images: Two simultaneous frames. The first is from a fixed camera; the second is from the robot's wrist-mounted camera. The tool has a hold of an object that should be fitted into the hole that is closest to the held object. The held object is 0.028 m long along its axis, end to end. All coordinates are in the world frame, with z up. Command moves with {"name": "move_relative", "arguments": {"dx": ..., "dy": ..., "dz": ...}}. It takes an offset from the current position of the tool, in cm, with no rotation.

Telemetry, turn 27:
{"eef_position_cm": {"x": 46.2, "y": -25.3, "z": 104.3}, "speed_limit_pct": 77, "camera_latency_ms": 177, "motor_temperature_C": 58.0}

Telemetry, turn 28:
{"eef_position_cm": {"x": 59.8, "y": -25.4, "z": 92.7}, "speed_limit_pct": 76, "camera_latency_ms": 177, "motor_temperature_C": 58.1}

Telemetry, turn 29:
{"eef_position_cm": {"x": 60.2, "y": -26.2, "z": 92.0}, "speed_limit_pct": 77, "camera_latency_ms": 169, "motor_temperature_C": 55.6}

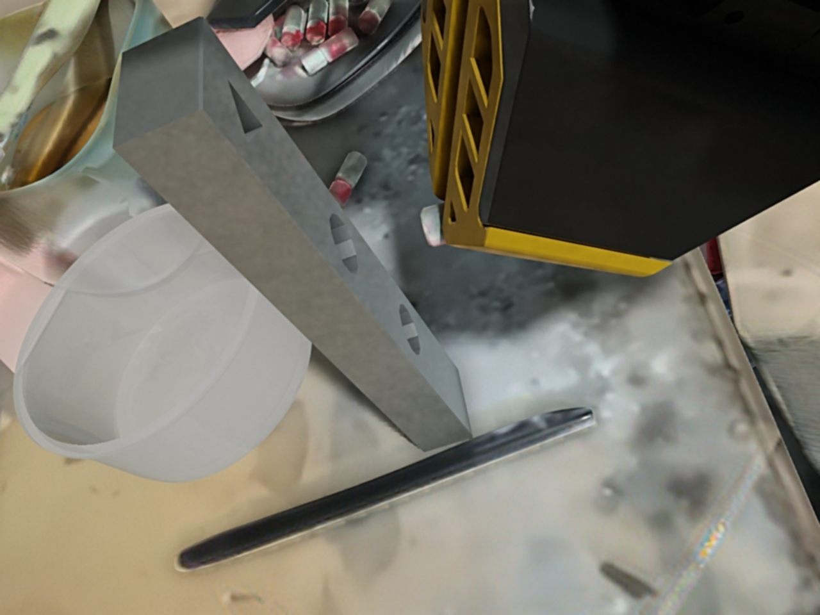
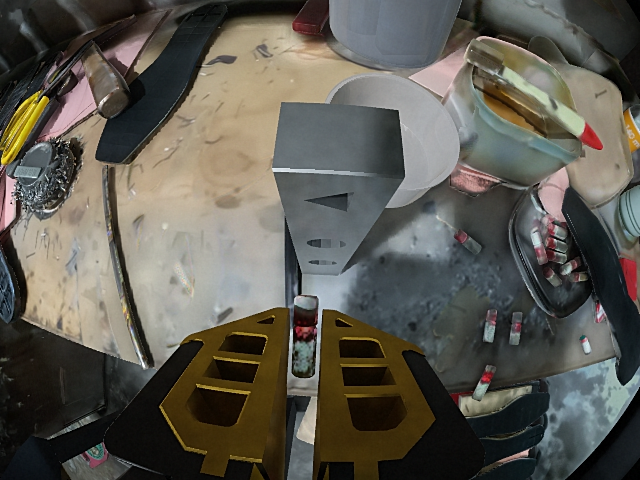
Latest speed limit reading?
77%
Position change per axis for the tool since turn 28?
{"x": 0.4, "y": -0.8, "z": -0.7}
